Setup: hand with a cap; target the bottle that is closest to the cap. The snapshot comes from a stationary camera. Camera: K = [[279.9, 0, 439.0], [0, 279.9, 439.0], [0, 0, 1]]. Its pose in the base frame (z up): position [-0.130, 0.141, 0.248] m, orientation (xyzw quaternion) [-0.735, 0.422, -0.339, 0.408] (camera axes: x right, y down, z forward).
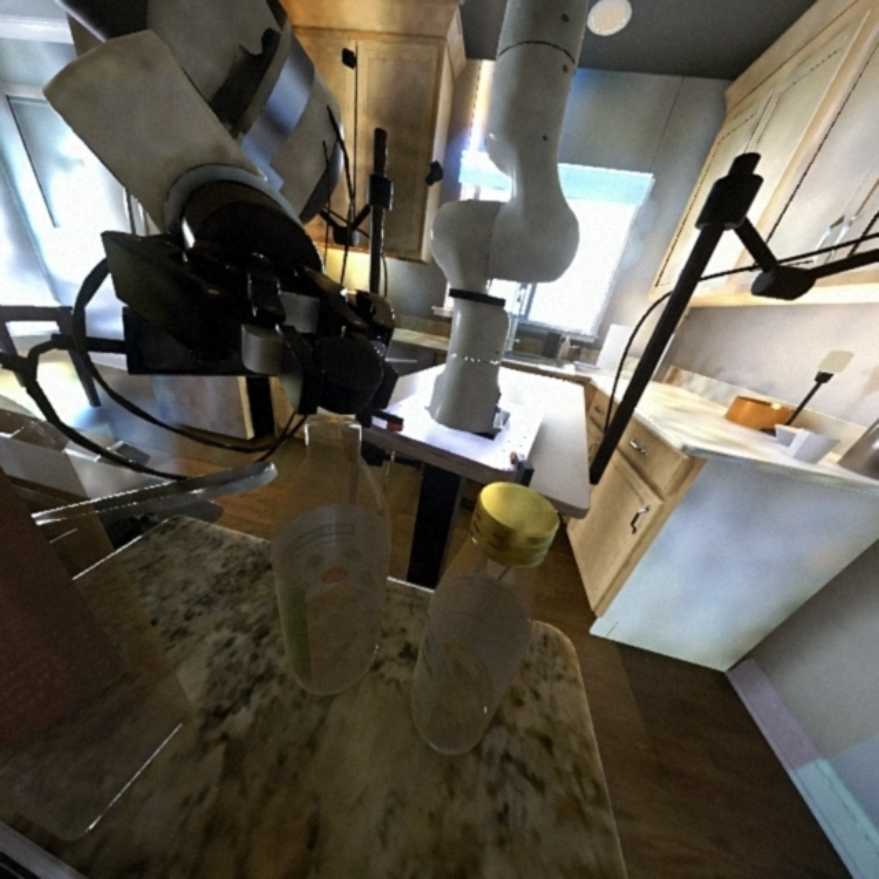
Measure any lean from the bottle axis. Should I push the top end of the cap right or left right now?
Left
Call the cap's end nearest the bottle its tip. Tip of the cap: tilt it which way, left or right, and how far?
15.4° to the right
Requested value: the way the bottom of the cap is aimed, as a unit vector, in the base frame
[0.16, 0.51, -0.84]
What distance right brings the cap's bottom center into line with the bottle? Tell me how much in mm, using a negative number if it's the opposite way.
-2
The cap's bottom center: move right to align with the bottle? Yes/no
no
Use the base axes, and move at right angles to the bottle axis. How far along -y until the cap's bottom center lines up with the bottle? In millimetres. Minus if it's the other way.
-1
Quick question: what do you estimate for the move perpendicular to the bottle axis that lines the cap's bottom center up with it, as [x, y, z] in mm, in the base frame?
[-1.9, 0.7, 0.0]
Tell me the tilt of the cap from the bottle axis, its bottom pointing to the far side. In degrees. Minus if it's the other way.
29.1
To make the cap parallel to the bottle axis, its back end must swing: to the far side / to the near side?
far side
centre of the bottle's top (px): (334, 425)
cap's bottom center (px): (338, 389)
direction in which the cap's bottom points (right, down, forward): [-0.53, 0.53, 0.67]
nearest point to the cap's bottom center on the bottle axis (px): (333, 389)
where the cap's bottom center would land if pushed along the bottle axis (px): (338, 424)
